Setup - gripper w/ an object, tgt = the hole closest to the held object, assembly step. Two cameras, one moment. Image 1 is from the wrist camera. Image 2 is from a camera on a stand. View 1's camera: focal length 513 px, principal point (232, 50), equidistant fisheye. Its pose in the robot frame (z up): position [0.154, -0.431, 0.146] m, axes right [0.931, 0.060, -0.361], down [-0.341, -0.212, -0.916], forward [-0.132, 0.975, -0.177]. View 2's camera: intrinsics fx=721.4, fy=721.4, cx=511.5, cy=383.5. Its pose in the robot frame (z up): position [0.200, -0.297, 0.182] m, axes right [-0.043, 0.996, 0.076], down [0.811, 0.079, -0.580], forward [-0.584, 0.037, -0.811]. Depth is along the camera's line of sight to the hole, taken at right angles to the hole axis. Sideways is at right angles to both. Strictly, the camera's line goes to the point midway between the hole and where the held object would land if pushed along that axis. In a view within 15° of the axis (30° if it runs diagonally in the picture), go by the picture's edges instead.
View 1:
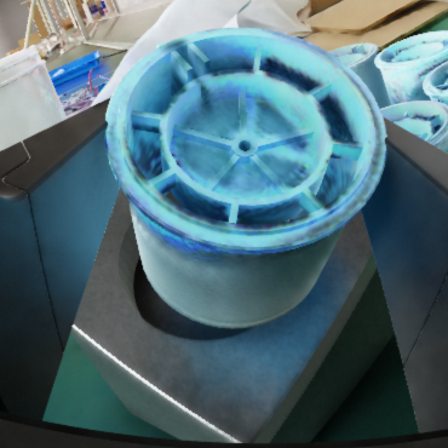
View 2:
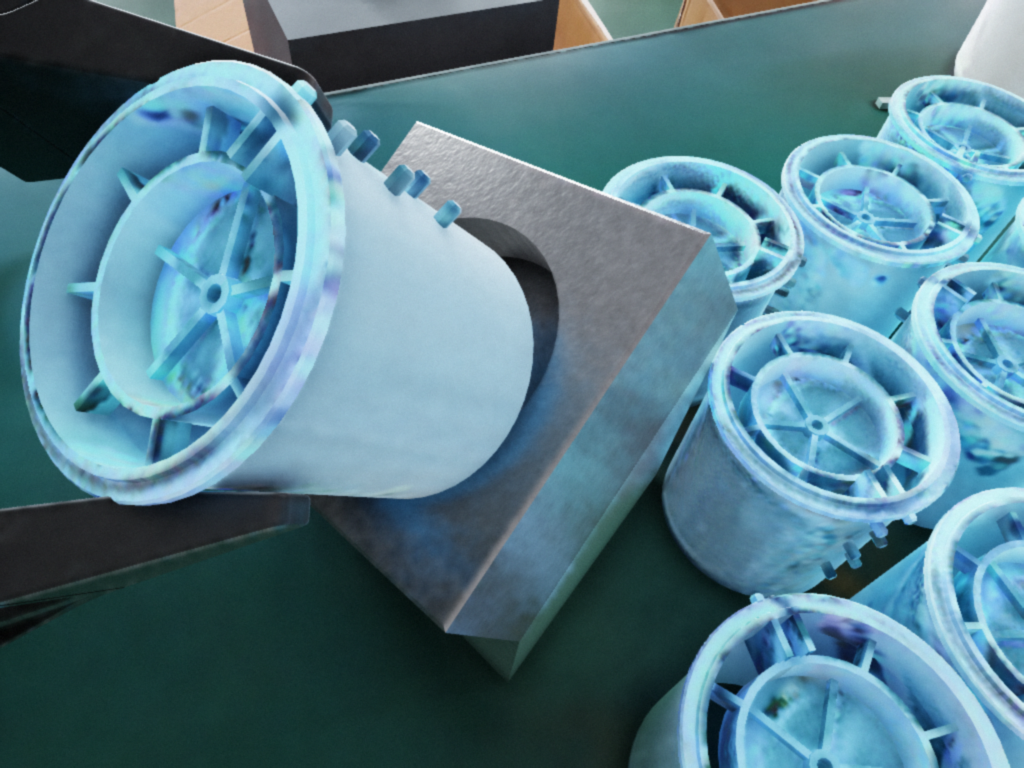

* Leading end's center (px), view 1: (232, 242)
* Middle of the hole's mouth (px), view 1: (207, 253)
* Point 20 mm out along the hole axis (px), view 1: (194, 218)
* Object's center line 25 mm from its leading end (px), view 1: (238, 196)
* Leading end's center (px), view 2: (411, 361)
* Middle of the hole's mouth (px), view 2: (432, 335)
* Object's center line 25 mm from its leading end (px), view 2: (319, 329)
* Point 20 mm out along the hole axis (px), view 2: (373, 289)
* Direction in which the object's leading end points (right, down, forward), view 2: [0.45, 0.17, 0.87]
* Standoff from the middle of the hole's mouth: 6.0 mm
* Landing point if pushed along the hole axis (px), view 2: (427, 372)
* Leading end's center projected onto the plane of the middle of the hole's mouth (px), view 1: (234, 252)

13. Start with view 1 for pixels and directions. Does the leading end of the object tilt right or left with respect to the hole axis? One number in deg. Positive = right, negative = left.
-9

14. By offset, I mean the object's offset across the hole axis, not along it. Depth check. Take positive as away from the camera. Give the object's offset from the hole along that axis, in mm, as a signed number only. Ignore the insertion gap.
-2.2

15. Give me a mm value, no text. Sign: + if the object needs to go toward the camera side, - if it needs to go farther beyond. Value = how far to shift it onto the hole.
-2.2

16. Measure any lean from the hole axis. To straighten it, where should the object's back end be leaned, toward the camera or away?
It should be leaned away from the camera.

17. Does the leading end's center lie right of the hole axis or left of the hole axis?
Right

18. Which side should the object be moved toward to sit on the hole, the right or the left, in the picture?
left

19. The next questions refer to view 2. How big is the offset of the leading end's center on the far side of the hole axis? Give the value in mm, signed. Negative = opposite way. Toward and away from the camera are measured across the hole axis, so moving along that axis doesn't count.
-4.8

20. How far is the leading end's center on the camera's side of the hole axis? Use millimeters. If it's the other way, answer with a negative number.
+4.8
